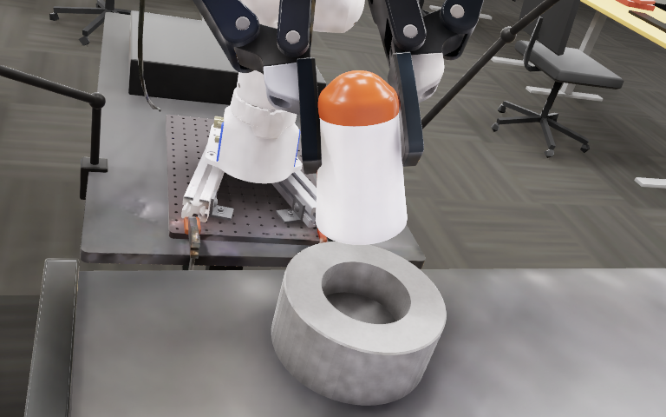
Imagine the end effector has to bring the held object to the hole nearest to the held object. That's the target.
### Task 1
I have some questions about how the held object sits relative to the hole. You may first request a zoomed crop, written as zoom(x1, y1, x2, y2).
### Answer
zoom(190, 0, 540, 350)
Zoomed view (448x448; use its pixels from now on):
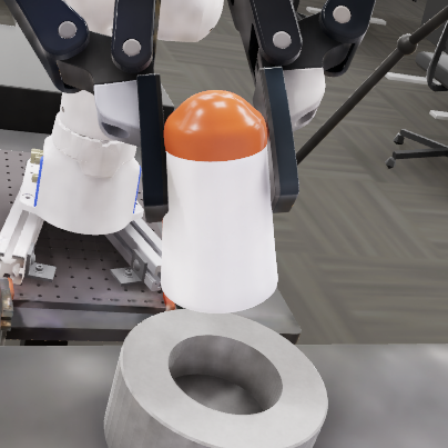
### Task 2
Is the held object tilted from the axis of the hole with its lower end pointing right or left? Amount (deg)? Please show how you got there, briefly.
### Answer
Lower end at (219, 285)
50 mm back along its center line: (214, 128)
If it were straight, that would be at (265, 138)
The difference has a component of 51.1 px left
At about 3.61 px/mm, that's 51.1 / 3.61 = 14.2 mm
Its top leans asin(14.2 / 50) = 16° that way, so its lower end points right
Answer: 16° right
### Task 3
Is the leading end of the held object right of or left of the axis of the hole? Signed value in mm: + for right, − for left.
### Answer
-10.2
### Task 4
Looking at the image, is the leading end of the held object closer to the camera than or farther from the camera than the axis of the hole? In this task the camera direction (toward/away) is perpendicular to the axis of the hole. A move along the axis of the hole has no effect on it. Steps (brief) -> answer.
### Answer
Lower end at (219, 285), hole at (225, 372)
Gap along the axis ≈ 22.3 mm
Pushed straight in, it lands at (201, 341)
Its miss has a component of 21.8 px farther from the camera
Scale that way ≈ 1.92 px/mm
Offset = 21.8 / 1.92 = 11.4 mm
Answer: Farther
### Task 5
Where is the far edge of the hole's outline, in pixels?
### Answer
(235, 339)
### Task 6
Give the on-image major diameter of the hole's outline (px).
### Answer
119
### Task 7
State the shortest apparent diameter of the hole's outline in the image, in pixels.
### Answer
73
